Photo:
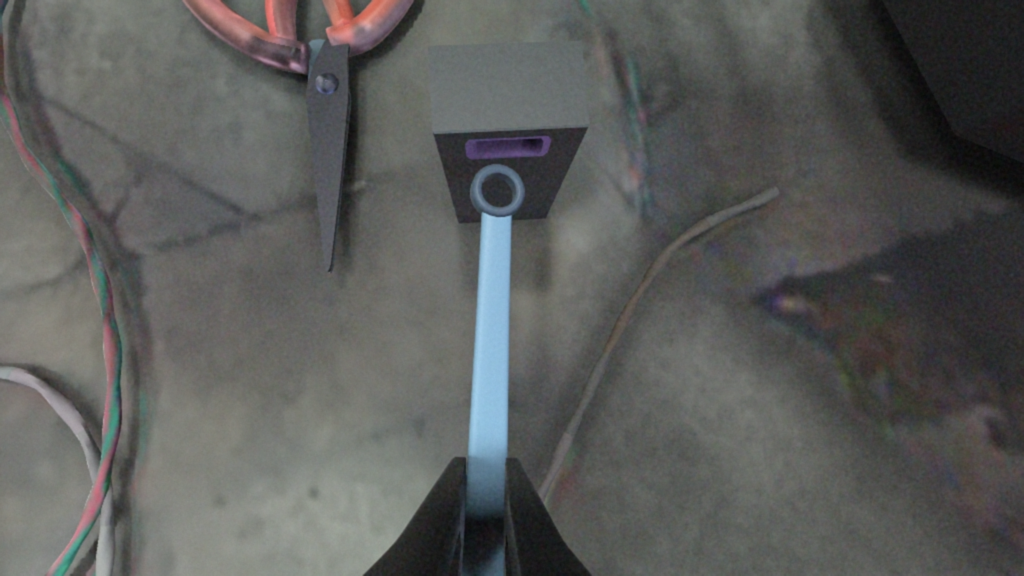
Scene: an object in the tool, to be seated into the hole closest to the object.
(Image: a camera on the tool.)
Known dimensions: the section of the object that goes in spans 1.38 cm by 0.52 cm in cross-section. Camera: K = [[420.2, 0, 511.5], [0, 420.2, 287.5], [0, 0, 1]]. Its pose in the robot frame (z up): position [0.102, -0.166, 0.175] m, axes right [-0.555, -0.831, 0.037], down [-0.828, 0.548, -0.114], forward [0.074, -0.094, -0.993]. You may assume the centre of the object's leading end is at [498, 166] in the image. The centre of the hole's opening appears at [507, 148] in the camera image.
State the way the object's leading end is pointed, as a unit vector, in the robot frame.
[0.81, -0.58, 0.01]
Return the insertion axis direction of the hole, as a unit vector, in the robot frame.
[0.87, -0.49, 0.00]
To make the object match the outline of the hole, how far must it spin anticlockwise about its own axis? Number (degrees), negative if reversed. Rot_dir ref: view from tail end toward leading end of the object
11
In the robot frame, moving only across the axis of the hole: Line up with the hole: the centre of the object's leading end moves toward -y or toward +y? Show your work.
Move to the right ≈ 2.8 mm, along [-0.49, -0.87, 0.05]
Move further from the camera ≈ 2.2 mm, along [-0.02, -0.04, -1.00]
y: 2.8 × -0.87 + 2.2 × -0.04 = -2.5 mm
So: -y
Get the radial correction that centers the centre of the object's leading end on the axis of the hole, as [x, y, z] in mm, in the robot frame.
[-1.4, -2.5, -2.1]
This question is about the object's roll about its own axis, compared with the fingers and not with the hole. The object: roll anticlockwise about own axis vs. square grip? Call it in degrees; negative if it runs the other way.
-11
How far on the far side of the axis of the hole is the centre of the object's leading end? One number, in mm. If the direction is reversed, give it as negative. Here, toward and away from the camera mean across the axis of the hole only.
-2.2
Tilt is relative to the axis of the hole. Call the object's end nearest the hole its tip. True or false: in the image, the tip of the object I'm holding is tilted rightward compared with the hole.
True
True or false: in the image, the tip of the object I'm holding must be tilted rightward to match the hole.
False
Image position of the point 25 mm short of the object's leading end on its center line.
[494, 262]
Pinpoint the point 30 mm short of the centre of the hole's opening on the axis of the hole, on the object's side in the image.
[516, 259]
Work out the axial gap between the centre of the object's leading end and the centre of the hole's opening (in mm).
5.8
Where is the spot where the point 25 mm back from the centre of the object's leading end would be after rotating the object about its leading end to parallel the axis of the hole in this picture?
[505, 261]
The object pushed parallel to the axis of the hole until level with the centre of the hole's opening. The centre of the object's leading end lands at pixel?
[496, 145]
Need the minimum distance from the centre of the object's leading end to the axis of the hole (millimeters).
3.6
